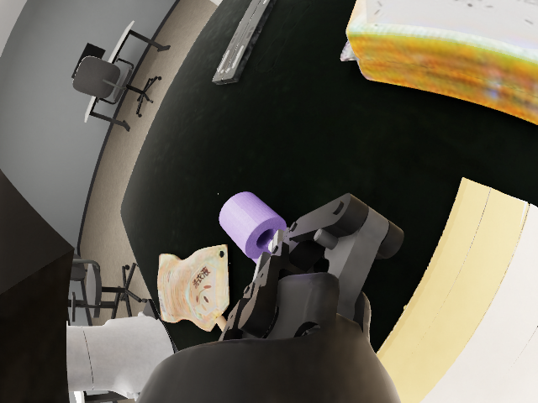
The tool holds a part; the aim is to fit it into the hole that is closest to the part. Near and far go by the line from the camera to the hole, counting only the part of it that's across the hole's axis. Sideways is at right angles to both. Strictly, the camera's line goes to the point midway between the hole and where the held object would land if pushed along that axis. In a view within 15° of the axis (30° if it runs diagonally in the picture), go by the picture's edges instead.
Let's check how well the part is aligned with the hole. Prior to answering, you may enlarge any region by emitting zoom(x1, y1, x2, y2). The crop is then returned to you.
zoom(230, 190, 330, 290)
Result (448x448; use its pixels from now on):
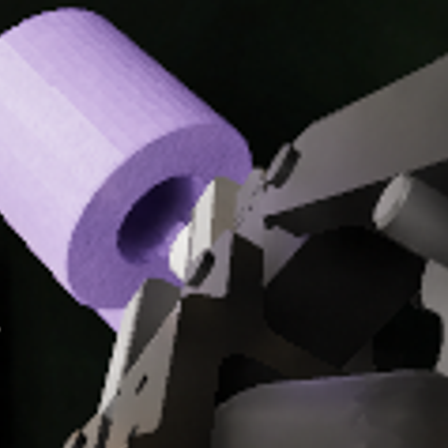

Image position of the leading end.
[202, 235]

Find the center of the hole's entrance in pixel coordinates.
[162, 220]

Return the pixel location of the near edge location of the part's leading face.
[188, 221]

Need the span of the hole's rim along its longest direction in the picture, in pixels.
111 px

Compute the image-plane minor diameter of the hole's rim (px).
63 px

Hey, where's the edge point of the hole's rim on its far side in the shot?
[184, 241]

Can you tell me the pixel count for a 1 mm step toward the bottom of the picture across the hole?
5.6

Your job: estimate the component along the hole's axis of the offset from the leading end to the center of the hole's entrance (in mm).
11.8 mm

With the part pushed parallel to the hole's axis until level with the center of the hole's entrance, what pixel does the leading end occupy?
[161, 196]

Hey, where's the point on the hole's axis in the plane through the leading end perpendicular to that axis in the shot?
[203, 260]

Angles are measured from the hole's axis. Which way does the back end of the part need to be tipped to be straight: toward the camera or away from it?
The back end needs to be tipped toward the camera.

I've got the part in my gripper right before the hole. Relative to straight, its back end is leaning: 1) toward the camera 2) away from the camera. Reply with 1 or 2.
2

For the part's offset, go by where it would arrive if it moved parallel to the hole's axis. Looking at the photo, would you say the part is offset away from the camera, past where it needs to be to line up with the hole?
No

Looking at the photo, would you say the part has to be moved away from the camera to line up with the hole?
Yes

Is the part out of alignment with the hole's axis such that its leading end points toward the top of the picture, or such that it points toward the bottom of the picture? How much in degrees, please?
Up, 2°

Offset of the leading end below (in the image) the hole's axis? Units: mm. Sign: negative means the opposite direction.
-2.9

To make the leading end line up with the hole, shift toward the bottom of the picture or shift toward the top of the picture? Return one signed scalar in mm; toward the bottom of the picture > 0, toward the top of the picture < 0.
+2.9
